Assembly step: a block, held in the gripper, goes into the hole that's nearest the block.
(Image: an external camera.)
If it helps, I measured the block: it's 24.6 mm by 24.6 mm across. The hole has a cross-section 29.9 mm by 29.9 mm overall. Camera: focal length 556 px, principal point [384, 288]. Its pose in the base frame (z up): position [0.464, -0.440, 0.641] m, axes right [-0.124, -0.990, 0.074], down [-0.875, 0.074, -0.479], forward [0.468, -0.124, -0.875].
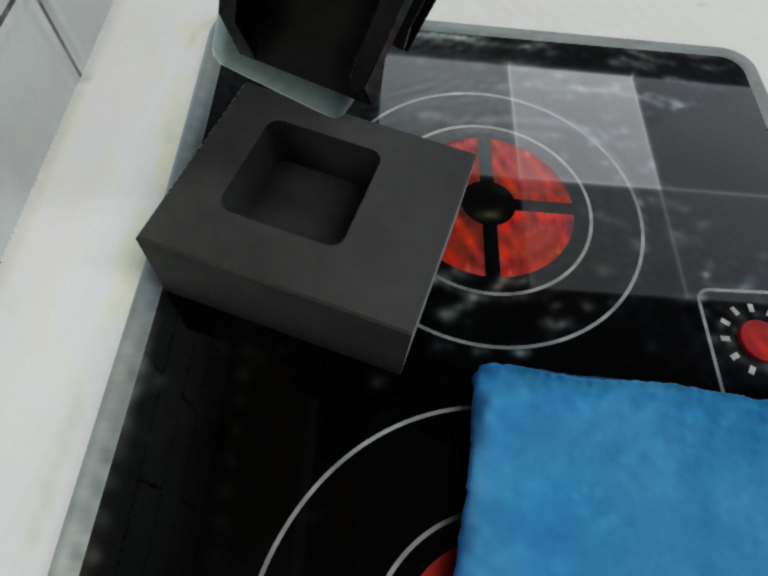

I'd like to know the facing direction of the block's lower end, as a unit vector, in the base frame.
[-0.19, 0.32, -0.93]

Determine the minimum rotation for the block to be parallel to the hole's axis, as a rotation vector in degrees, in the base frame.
[-19, -11, 0]

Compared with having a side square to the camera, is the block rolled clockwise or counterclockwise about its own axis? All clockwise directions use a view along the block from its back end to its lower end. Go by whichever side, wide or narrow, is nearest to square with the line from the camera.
Clockwise

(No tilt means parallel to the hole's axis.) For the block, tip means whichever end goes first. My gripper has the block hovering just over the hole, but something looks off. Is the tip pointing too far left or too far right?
Too far left.

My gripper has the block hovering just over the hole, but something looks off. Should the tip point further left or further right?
Further right.

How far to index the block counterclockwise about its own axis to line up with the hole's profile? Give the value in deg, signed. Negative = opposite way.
-2.0

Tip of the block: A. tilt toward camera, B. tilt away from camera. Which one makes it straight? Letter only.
B

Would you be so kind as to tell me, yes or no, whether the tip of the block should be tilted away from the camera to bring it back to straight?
Yes
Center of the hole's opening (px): [303, 178]
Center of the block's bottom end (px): [297, 69]
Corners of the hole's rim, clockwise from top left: [271, 117], [384, 153], [339, 249], [214, 206]
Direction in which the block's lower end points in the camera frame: [-0.36, 0.64, 0.68]
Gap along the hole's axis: 31.5 mm
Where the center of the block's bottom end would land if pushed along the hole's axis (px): [306, 180]
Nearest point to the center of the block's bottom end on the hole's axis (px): [294, 67]
